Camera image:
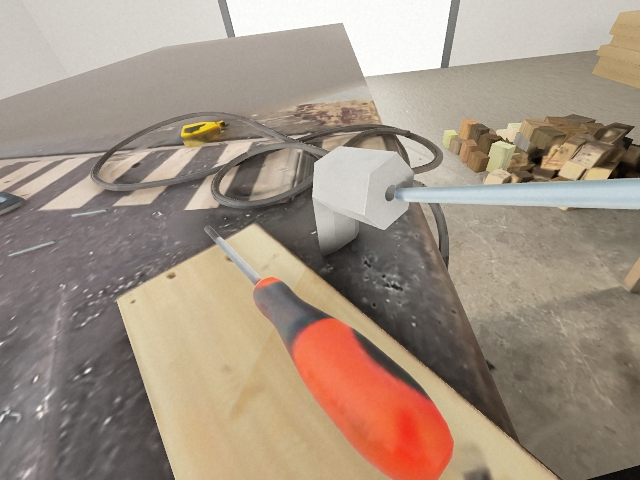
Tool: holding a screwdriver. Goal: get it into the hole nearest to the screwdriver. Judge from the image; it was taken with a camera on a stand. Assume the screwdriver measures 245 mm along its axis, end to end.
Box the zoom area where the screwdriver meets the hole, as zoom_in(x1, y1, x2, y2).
zoom_in(370, 140, 470, 240)
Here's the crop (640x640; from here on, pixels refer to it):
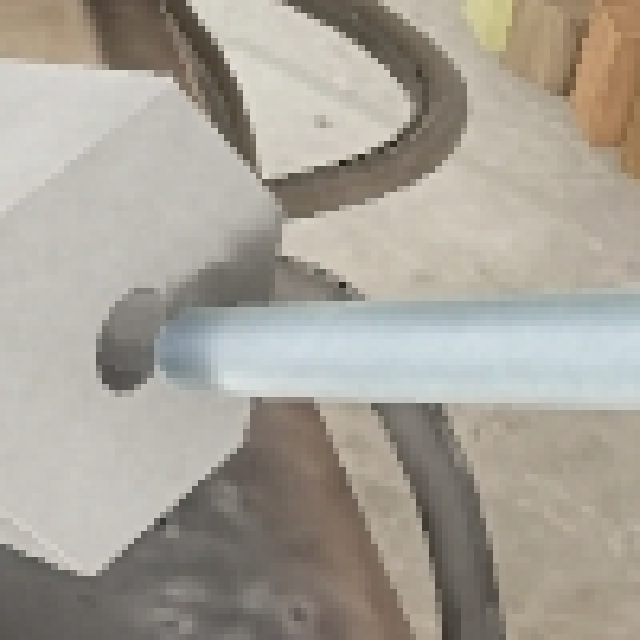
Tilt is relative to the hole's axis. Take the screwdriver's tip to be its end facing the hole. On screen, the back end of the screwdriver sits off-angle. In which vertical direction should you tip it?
Down
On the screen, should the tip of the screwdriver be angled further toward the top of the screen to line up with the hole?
Yes
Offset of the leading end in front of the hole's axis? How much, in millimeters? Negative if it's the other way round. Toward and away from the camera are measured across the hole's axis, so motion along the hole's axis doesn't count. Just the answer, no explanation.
-2
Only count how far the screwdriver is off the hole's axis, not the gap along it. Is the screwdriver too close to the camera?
No.
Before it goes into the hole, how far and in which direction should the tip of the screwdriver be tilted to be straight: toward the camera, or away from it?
14° toward the camera
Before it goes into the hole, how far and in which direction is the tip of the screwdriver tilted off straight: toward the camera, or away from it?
14° away from the camera
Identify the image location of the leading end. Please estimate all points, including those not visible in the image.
[181, 352]
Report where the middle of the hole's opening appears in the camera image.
[133, 340]
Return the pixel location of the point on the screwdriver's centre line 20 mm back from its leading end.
[377, 347]
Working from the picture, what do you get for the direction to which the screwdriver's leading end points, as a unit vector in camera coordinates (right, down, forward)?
[-0.42, -0.13, 0.90]
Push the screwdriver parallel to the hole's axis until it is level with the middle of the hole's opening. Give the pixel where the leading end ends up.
[148, 344]
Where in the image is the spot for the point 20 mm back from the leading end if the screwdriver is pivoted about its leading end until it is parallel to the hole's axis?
[405, 407]
